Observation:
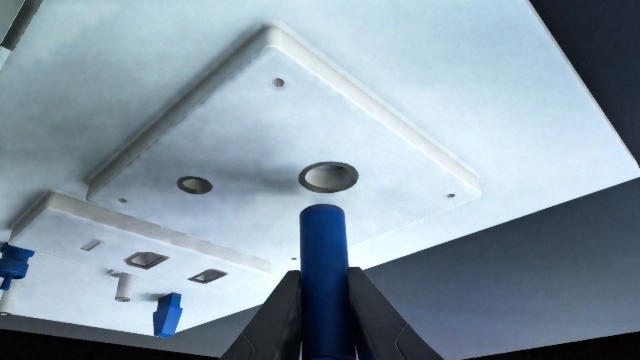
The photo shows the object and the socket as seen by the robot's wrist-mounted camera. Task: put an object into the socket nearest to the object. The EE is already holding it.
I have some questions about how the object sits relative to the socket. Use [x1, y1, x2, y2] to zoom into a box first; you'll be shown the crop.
[170, 20, 510, 360]
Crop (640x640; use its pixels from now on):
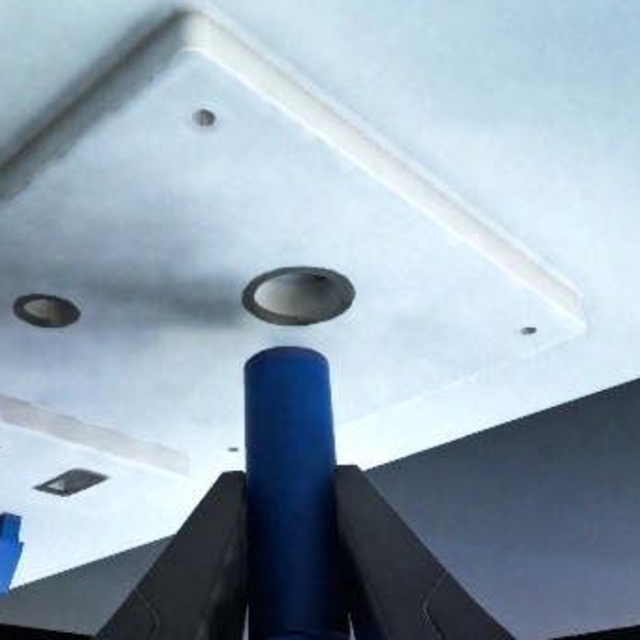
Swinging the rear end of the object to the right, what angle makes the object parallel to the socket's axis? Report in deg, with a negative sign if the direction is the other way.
-1
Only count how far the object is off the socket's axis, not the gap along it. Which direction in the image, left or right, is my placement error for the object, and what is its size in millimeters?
Left, 2.8 mm
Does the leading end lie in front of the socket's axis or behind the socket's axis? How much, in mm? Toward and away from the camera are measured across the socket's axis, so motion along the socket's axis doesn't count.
behind, 3.1 mm
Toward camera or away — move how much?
3.1 mm toward the camera.
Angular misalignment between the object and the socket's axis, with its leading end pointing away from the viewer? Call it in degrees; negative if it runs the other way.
1
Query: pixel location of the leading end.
(286, 365)
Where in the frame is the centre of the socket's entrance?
(298, 297)
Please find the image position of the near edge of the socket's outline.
(297, 272)
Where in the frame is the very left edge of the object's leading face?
(243, 367)
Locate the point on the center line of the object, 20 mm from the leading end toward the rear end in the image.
(291, 466)
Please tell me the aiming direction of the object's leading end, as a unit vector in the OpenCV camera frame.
[-0.04, -0.84, 0.53]
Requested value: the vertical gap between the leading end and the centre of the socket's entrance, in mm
13.0 mm
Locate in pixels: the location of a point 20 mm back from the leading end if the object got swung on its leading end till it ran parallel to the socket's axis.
(289, 467)
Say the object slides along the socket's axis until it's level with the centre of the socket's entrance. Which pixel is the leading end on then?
(284, 306)
